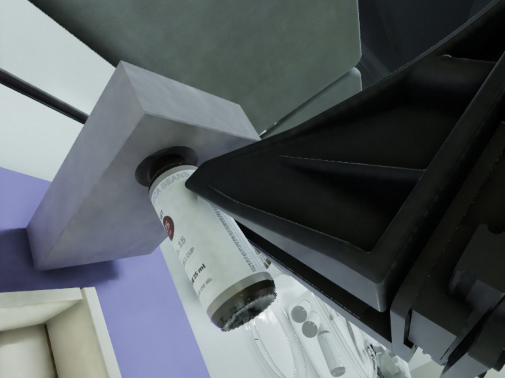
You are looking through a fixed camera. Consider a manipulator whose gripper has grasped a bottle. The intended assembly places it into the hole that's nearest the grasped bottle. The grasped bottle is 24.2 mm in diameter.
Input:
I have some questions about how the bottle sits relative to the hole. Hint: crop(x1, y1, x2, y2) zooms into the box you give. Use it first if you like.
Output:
crop(50, 68, 360, 378)
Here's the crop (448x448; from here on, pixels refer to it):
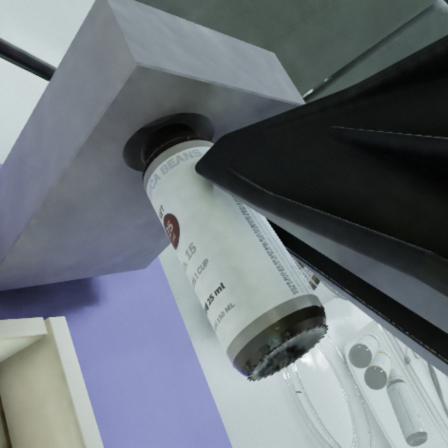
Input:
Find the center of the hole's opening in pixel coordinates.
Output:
(170, 144)
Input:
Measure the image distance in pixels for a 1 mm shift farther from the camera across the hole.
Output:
1.8
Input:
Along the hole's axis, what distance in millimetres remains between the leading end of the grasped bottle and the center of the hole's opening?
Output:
2 mm
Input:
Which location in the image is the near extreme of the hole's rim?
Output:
(158, 118)
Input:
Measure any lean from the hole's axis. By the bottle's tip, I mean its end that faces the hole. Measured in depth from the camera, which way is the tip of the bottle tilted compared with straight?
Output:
Away from the camera
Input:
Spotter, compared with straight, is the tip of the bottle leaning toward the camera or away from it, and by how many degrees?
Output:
Away from the camera, 10°
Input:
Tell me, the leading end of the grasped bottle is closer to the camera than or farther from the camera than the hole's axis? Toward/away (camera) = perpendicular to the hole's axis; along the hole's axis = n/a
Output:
Closer
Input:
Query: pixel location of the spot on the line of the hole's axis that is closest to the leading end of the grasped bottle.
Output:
(172, 149)
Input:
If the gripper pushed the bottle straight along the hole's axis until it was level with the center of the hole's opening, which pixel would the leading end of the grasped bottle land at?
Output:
(168, 142)
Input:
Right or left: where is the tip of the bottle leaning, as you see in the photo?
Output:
left
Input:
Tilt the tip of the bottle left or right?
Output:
Right
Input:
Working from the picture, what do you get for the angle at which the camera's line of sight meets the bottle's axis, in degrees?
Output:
48
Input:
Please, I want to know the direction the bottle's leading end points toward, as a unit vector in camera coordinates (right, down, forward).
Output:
[-0.51, -0.69, 0.51]
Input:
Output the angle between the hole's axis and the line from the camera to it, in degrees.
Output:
57
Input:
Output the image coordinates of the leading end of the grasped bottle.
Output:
(170, 147)
